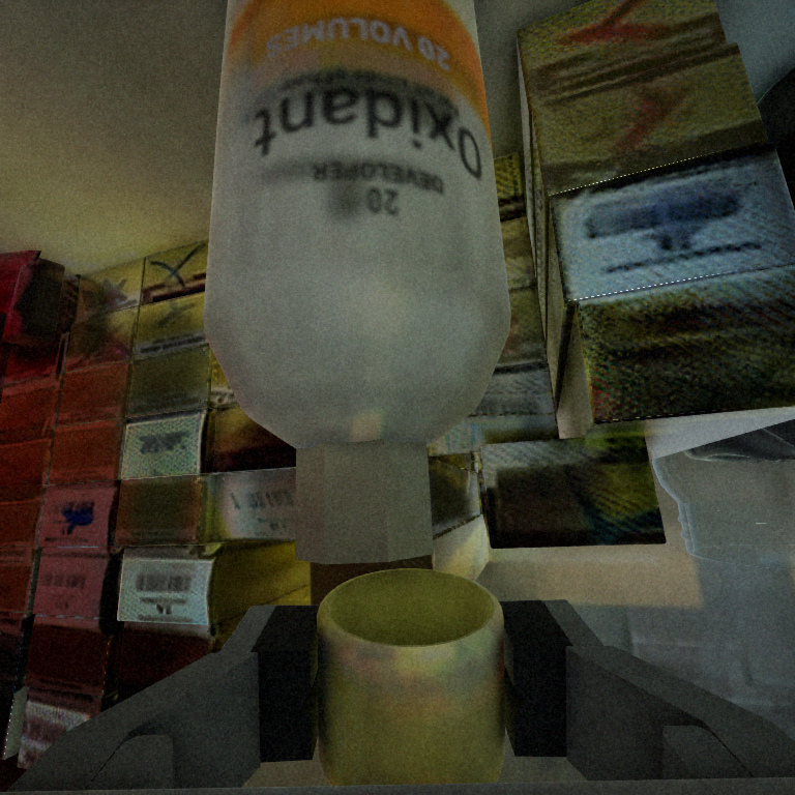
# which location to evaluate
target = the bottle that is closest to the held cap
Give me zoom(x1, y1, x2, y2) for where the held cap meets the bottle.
zoom(180, 325, 650, 795)
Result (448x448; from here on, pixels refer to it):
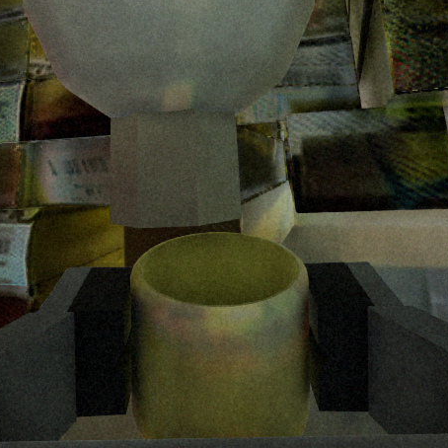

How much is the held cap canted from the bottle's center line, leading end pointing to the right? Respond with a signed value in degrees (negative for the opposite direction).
1

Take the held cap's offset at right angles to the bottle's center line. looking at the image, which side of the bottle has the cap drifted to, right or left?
right

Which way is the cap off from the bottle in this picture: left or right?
right

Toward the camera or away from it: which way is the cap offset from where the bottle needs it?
Toward

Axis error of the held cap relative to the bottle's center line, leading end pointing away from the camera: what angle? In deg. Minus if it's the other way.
-11

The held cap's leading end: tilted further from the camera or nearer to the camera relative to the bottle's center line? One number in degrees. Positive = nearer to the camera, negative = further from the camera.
11
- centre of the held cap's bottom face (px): [218, 262]
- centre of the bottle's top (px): [179, 217]
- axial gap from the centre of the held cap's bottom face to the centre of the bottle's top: 8.1 mm
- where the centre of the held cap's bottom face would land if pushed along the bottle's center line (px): [216, 218]
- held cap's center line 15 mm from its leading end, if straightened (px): [222, 350]
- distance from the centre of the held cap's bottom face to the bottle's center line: 9.1 mm
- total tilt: 11°
